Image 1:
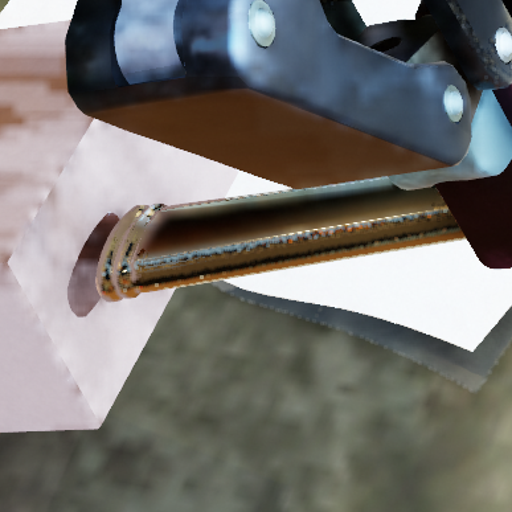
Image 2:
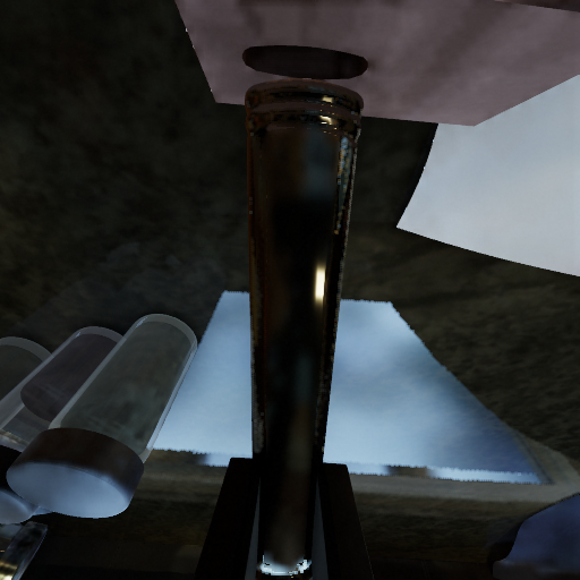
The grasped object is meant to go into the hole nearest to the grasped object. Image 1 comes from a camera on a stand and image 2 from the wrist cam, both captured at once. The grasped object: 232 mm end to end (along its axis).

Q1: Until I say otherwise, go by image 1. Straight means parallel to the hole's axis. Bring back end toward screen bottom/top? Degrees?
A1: Toward screen bottom, 4°
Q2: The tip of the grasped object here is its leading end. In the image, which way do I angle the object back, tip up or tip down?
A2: Tip up
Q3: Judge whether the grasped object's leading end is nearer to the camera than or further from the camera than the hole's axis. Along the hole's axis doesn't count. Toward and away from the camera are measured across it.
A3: Nearer
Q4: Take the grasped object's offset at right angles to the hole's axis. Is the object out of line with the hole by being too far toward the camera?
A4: Yes
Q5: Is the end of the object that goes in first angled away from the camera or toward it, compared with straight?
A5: away
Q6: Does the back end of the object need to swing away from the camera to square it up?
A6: Yes
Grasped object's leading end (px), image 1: (113, 255)
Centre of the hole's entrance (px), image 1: (96, 264)
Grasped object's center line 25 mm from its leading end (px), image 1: (234, 237)
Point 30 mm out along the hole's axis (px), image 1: (245, 253)
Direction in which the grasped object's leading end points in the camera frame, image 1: [-0.79, 0.11, 0.60]
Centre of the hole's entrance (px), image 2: (305, 64)
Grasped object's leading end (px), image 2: (305, 87)
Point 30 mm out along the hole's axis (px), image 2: (295, 232)
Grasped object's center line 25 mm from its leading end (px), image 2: (298, 230)
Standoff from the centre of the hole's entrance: 4 mm
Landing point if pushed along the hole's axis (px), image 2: (306, 58)
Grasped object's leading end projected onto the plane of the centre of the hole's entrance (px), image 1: (92, 257)
